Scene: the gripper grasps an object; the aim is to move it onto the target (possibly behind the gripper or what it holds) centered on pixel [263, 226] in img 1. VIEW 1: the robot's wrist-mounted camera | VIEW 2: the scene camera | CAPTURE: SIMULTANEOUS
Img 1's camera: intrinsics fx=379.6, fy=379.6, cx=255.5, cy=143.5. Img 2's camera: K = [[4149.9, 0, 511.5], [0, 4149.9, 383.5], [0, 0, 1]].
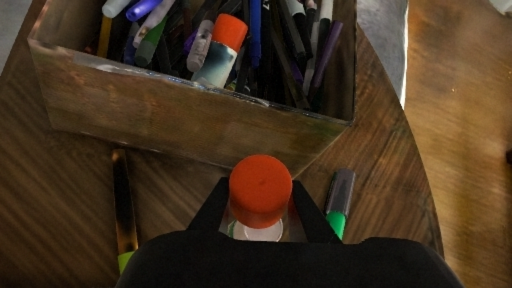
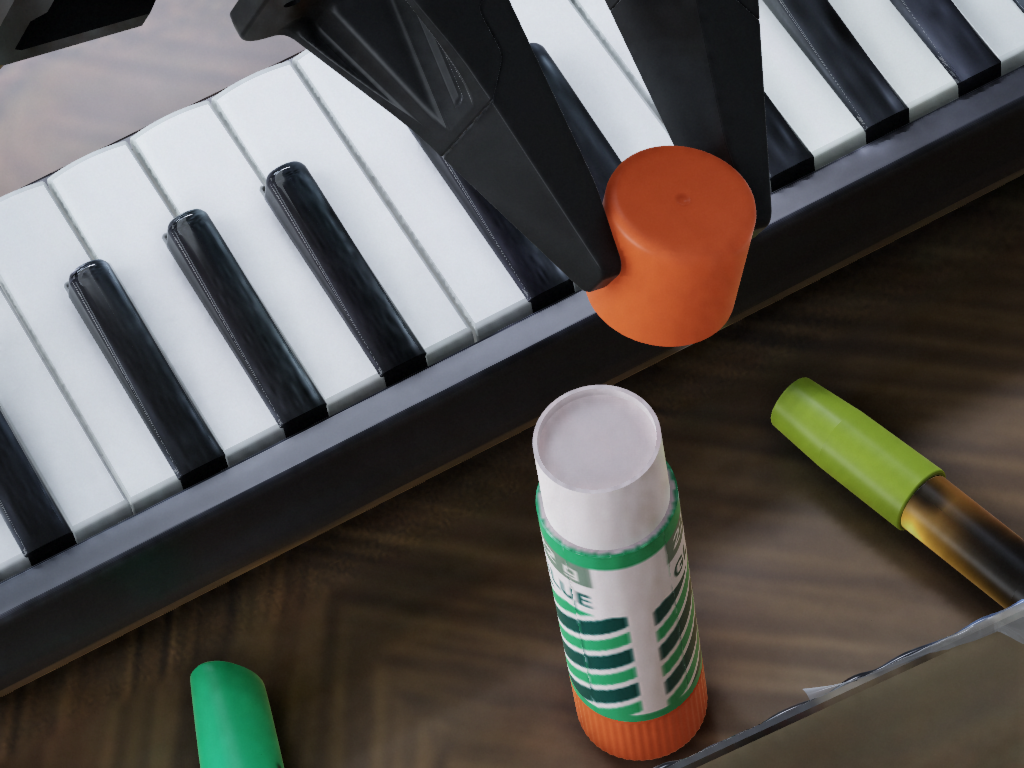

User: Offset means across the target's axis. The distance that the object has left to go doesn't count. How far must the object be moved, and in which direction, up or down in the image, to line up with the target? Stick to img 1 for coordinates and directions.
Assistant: 2.4 mm down

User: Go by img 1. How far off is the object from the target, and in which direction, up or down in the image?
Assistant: 2.4 mm up

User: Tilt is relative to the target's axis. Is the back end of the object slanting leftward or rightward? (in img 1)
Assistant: It slants leftward.

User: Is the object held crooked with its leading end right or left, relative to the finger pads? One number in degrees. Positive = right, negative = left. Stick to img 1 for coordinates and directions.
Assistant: 0

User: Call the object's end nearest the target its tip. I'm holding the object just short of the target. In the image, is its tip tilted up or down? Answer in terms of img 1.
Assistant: Down
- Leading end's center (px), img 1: (258, 200)
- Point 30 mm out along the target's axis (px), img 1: (283, 212)
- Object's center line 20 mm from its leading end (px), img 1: (260, 184)
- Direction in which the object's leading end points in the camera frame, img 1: [-0.05, 0.46, 0.89]
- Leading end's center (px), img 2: (659, 288)
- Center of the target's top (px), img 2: (596, 438)
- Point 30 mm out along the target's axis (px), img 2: (580, 343)
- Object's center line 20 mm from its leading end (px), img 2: (679, 211)
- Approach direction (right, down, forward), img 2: [0.11, 0.55, 0.83]
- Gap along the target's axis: 37.1 mm
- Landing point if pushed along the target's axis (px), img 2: (676, 408)
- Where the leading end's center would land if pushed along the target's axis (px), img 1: (236, 219)

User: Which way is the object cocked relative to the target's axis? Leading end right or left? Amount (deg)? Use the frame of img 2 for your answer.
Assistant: Left, 15°

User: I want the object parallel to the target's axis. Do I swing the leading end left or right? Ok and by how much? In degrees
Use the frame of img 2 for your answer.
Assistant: Right, 15°
